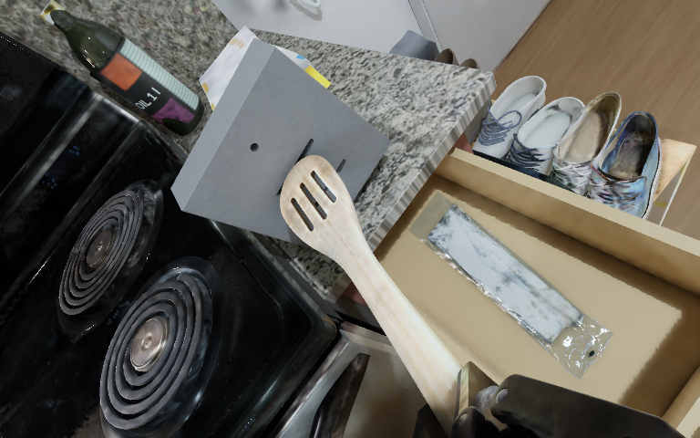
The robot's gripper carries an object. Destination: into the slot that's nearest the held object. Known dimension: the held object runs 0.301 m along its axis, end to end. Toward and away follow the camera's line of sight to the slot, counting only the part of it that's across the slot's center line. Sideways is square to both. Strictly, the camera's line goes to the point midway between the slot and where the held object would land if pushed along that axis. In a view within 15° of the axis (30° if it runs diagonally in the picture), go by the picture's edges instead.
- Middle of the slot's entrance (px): (296,168)
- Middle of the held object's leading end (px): (292,170)
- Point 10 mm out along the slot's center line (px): (301,173)
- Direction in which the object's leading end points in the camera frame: [-0.45, -0.59, 0.67]
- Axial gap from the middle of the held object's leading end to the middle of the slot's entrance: 3.0 mm
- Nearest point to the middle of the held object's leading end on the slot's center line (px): (297,170)
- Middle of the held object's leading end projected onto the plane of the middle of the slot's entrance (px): (290,168)
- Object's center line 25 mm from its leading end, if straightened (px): (306,183)
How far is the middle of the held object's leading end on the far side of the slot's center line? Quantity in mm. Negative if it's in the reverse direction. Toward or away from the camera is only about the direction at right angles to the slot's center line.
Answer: -3.9
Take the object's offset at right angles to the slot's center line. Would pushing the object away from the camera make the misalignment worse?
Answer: No
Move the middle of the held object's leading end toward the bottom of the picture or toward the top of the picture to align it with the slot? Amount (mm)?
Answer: Up, 3.3 mm
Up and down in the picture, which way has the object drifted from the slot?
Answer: Down
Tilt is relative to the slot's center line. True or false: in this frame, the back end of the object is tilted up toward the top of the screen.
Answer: False
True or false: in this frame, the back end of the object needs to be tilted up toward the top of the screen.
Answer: True
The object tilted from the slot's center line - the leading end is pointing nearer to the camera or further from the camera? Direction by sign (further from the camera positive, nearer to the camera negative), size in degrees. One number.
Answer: 1
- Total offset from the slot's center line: 5.1 mm
